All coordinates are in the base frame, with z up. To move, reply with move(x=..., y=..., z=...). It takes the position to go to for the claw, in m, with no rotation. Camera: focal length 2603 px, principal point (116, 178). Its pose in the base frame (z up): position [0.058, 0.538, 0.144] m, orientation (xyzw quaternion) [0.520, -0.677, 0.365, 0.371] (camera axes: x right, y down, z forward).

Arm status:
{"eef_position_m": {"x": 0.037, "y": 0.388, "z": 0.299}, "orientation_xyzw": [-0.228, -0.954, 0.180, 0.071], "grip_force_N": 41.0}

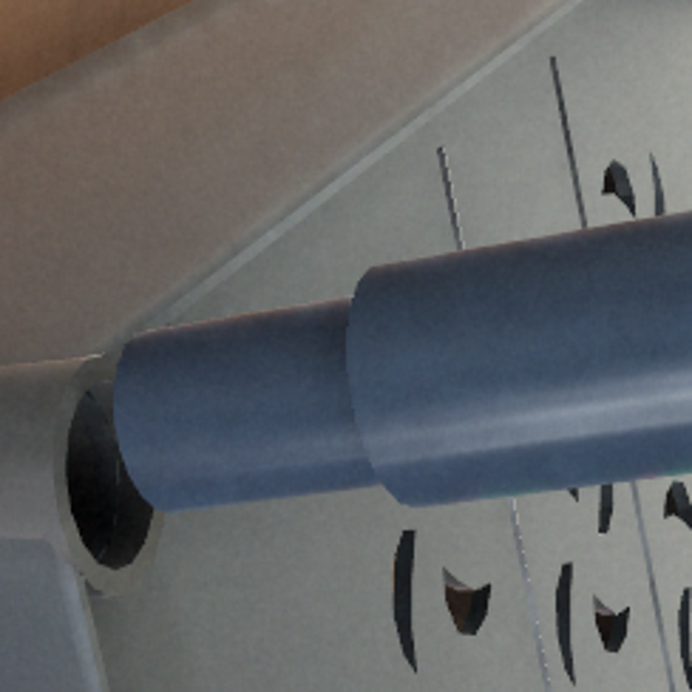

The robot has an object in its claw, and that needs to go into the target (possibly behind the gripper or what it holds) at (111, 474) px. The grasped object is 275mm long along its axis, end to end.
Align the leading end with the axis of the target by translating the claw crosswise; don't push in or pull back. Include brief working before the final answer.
Now at {"x": 0.037, "y": 0.388, "z": 0.299}
Move by {"x": -0.004, "y": 0.000, "z": 0.000}
x: 0.037 - 0.004 = 0.033
y: 0.388 + 0.000 = 0.388
z: 0.299 + 0.000 = 0.299
Answer: move(x=0.033, y=0.388, z=0.299)
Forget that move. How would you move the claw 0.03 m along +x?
move(x=0.067, y=0.388, z=0.299)
